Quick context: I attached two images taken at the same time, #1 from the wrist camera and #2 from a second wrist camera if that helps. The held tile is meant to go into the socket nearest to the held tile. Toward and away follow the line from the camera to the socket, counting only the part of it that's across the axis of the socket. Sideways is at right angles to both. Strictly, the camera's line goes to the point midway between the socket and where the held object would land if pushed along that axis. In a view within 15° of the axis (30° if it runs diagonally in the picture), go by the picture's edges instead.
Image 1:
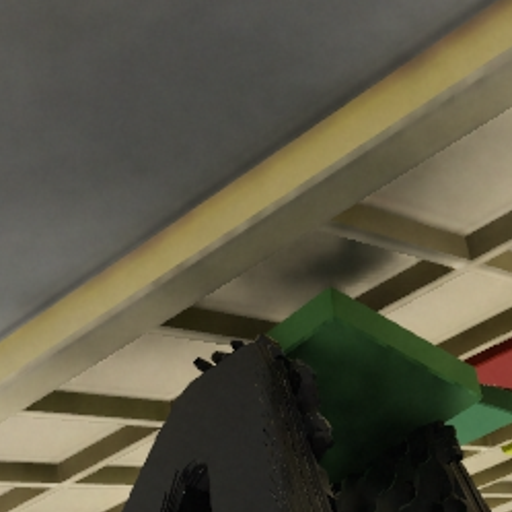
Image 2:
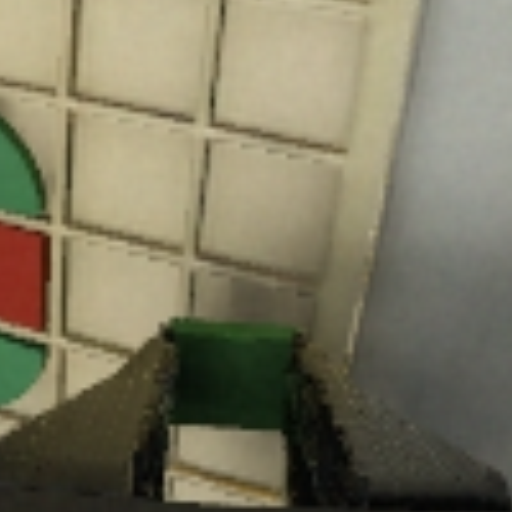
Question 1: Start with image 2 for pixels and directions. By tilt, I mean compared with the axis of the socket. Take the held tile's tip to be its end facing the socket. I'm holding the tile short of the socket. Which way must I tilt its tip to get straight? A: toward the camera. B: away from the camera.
B

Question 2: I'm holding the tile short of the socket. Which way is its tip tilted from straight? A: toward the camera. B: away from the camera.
A

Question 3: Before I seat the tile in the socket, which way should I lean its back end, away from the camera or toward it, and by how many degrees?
Toward the camera, by 2 degrees.

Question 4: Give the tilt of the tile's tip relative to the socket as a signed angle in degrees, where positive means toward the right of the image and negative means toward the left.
-19°

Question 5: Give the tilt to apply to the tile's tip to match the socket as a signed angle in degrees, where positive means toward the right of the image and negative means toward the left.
+19°

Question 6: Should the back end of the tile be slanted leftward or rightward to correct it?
It should be slanted leftward.
